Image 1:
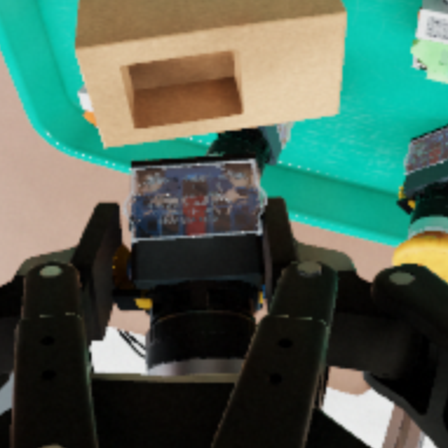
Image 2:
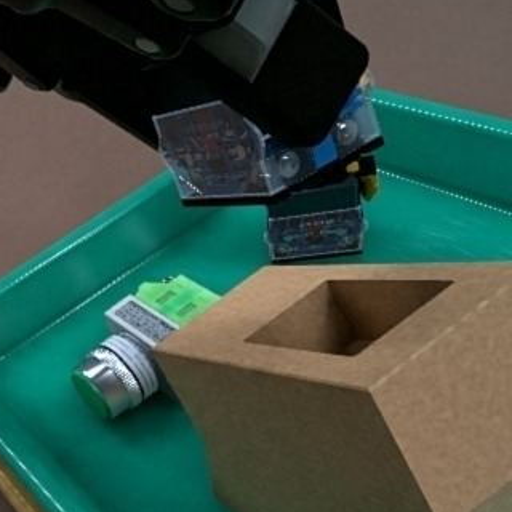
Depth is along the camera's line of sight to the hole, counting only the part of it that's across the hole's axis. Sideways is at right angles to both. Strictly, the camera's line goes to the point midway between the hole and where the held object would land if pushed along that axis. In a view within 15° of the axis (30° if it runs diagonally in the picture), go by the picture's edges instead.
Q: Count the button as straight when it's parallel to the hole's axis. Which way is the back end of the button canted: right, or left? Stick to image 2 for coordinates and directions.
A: It's canted right.

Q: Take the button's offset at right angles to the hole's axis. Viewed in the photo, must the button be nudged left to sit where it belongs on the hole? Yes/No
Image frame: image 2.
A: Yes

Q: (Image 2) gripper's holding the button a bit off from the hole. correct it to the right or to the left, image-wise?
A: to the left

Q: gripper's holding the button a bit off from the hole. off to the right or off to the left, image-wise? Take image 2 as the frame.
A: to the right
